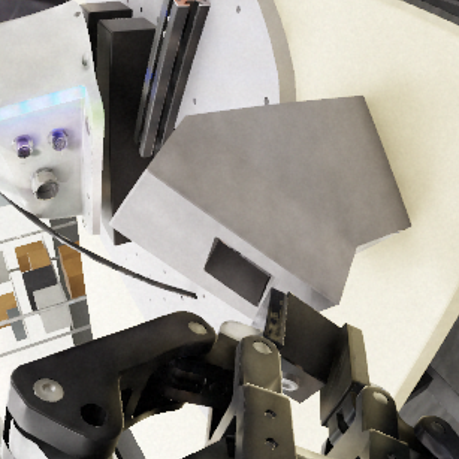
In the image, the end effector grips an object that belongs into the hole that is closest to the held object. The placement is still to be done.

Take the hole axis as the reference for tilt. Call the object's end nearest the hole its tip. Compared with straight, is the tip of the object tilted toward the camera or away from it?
The tip is tilted 7° away from the camera.

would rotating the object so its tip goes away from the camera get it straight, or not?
no

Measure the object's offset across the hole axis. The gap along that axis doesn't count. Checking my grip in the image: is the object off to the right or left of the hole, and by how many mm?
Right, 30.8 mm

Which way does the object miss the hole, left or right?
right
